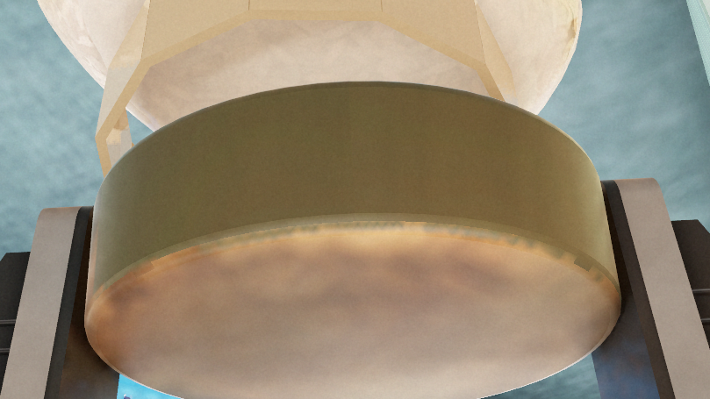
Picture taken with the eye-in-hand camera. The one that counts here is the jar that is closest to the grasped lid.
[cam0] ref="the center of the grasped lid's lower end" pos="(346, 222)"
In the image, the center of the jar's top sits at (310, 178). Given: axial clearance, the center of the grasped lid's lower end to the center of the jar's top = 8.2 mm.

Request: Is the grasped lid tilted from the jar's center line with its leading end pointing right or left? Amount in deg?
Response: left, 1°
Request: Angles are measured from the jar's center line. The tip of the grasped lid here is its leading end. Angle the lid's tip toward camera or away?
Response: away
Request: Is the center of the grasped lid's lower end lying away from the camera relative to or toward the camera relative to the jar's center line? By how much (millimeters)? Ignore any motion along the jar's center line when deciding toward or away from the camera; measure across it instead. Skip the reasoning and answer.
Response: toward, 0.2 mm
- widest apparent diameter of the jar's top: 424 px
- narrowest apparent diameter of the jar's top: 290 px
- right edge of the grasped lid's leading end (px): (592, 214)
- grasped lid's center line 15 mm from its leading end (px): (350, 327)
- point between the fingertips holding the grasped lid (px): (346, 237)
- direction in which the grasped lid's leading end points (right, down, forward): [-0.03, -0.90, 0.43]
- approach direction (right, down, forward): [-0.01, -0.79, 0.62]
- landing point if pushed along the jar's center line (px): (344, 177)
